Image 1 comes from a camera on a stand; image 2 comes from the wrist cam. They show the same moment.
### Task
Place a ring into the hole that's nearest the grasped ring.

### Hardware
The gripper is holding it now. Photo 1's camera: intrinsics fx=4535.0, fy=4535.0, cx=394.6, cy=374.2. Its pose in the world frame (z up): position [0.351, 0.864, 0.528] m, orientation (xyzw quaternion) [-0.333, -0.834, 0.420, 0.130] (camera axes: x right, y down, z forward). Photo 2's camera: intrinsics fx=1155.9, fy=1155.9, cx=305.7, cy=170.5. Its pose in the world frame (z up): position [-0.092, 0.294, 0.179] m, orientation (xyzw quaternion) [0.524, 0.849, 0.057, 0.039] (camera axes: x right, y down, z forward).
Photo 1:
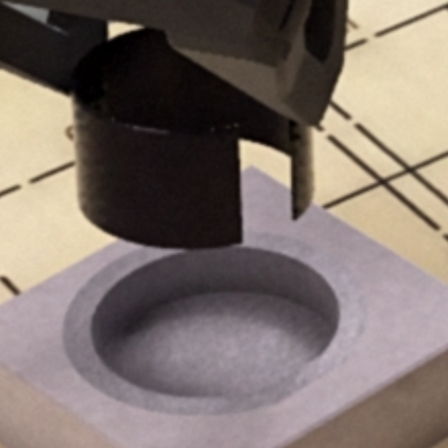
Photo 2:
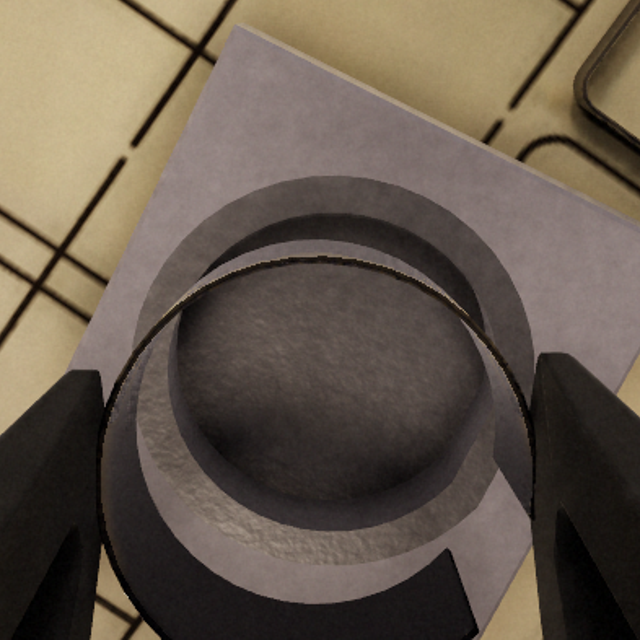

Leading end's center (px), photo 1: (195, 190)
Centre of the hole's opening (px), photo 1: (215, 320)
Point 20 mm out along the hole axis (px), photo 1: (205, 233)
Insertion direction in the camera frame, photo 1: [0.06, 0.79, 0.61]
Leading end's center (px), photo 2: (315, 425)
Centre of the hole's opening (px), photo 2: (332, 375)
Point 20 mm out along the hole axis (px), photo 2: (335, 425)
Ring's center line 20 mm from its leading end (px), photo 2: (316, 471)
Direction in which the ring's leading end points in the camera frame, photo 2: [0.00, -0.01, 1.00]
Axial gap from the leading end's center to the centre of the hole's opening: 27 mm
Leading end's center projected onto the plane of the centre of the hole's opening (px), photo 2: (315, 356)
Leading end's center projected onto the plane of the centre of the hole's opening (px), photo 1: (208, 309)
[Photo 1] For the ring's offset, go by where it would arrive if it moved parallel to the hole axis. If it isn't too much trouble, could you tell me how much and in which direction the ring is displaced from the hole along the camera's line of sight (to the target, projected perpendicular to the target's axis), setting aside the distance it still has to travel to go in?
4 mm away from the camera
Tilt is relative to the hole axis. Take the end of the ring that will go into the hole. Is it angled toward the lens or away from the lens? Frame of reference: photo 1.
Toward the lens
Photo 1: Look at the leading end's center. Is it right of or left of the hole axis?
Left
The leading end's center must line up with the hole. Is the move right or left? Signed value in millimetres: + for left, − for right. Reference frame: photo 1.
-1
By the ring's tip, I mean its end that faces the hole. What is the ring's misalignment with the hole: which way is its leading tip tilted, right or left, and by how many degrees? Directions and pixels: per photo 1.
Left, 3 degrees
